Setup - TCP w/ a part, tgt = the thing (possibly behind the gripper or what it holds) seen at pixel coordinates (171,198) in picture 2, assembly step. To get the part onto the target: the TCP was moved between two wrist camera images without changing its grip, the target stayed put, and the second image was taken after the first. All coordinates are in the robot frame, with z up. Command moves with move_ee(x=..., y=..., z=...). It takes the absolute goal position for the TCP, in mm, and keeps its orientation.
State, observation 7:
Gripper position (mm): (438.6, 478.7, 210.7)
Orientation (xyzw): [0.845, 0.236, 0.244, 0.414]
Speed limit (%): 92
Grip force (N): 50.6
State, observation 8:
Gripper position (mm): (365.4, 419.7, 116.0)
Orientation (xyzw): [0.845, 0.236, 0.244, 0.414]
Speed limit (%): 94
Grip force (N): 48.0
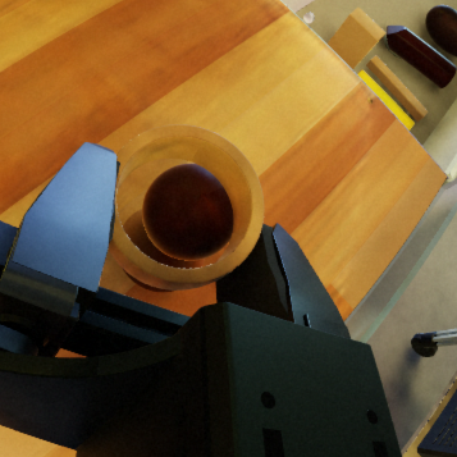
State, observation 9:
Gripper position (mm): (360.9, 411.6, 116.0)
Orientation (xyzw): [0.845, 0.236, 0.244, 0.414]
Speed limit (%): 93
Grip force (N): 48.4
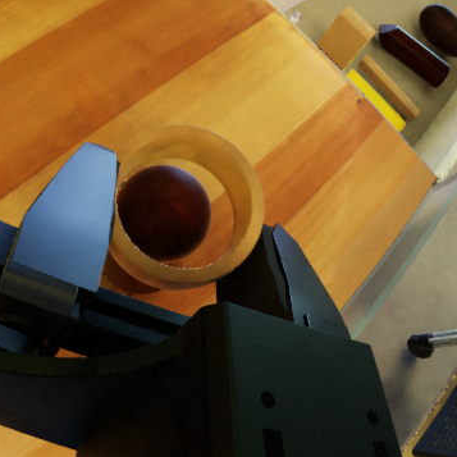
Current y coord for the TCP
411.6
